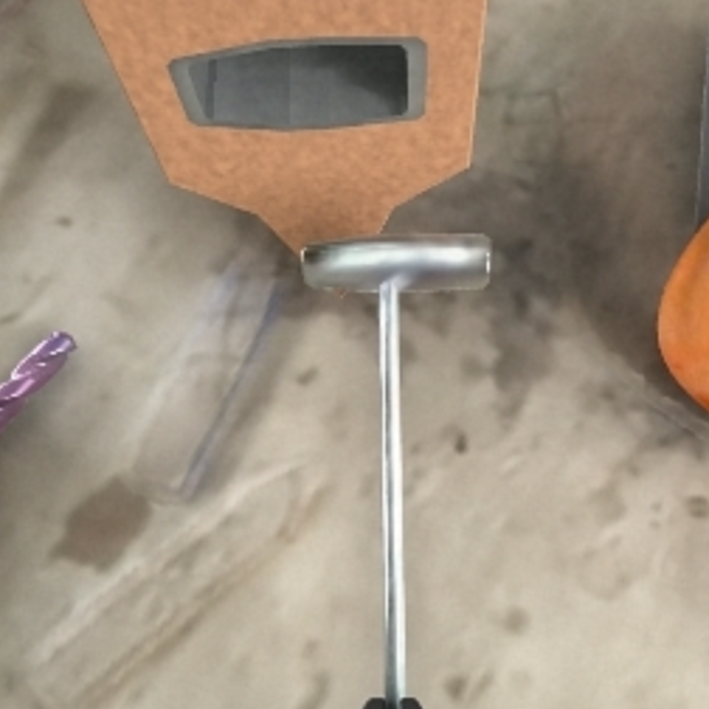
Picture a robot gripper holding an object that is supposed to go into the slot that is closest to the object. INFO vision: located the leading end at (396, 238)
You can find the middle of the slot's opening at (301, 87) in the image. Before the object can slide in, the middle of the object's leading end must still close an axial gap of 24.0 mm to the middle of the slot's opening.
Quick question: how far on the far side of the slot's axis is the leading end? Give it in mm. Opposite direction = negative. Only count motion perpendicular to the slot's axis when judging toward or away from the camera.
+13
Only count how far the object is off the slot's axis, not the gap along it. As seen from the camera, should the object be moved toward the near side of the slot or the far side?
near
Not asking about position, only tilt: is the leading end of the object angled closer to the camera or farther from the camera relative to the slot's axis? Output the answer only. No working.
Closer
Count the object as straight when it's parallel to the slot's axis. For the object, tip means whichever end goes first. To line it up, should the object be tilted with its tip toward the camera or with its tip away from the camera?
Tilt it 9° with its tip away from the camera.
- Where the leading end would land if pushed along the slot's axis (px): (392, 149)
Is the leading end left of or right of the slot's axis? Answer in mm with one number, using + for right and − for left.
+19
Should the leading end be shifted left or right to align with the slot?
Left
